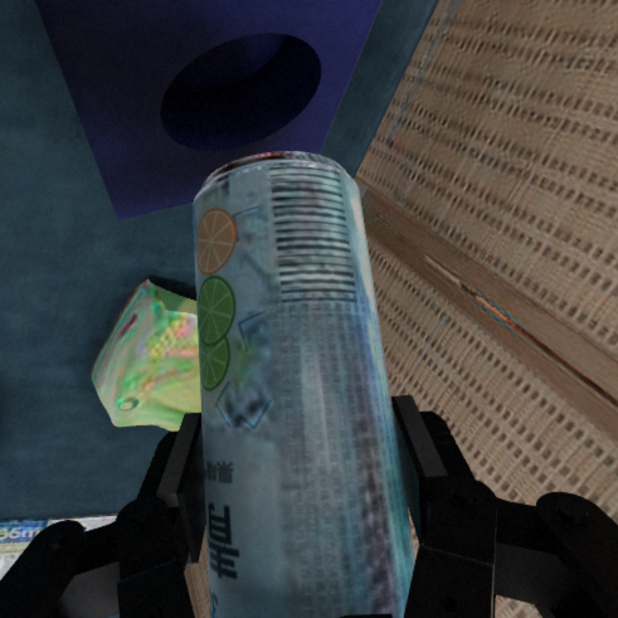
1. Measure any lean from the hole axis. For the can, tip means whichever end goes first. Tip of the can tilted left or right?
Right

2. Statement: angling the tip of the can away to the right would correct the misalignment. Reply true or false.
false

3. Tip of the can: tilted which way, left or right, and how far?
14° to the right

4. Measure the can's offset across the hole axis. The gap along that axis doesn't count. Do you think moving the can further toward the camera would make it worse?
No
